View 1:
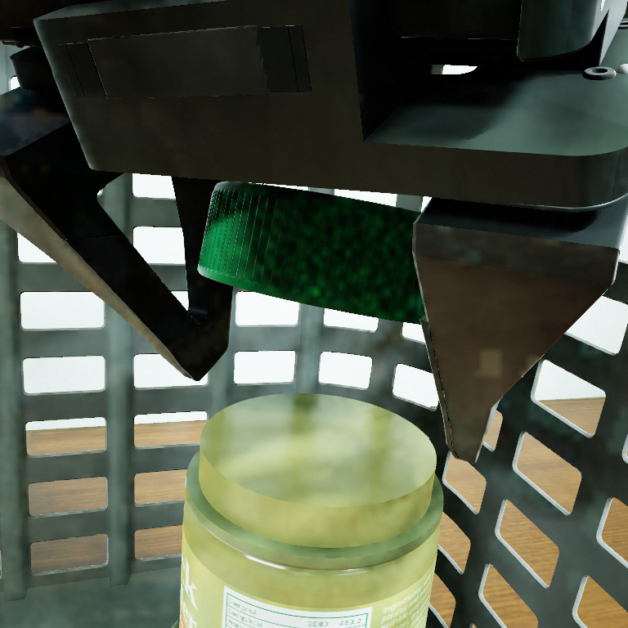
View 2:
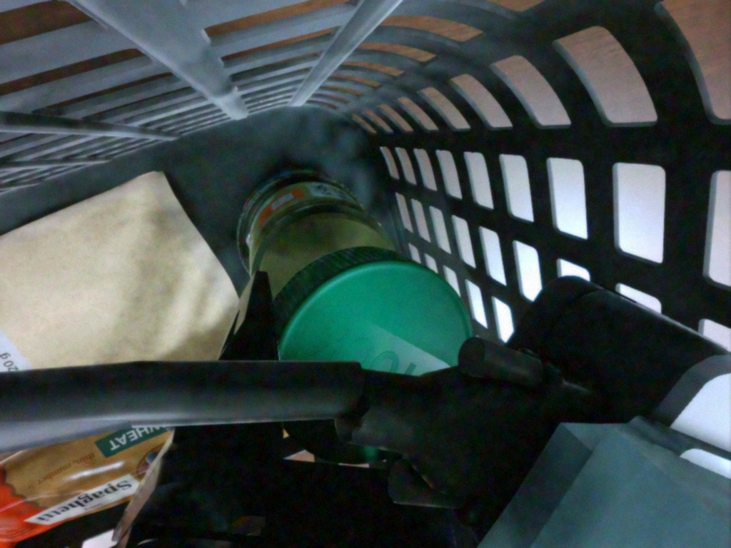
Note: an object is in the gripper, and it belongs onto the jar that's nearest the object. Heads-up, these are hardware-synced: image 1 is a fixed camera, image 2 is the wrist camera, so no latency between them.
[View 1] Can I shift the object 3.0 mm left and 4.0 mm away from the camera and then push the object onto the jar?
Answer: No. Tilt the object's rear end 6.0° left and 9.0° toward the camera, pivoting on its leading end. Then make that move, and push it straight on.
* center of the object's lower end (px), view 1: (343,296)
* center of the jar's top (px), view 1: (318,438)
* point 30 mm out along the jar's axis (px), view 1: (328,325)
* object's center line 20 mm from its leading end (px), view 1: (359,210)
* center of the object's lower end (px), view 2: (359,343)
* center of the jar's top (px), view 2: (332,287)
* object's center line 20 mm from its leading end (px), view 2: (381,367)
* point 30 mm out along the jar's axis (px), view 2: (346,321)
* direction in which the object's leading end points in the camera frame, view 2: [-0.35, -0.21, 0.91]
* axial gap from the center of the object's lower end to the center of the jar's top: 38.5 mm
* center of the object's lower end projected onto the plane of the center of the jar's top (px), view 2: (338,296)
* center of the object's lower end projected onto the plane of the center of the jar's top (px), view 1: (330,447)
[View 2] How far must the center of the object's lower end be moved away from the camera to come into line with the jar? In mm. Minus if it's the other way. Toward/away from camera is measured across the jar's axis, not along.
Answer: -4.9
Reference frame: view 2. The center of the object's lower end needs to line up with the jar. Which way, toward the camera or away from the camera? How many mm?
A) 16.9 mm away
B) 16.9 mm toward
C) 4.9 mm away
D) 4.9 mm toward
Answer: D
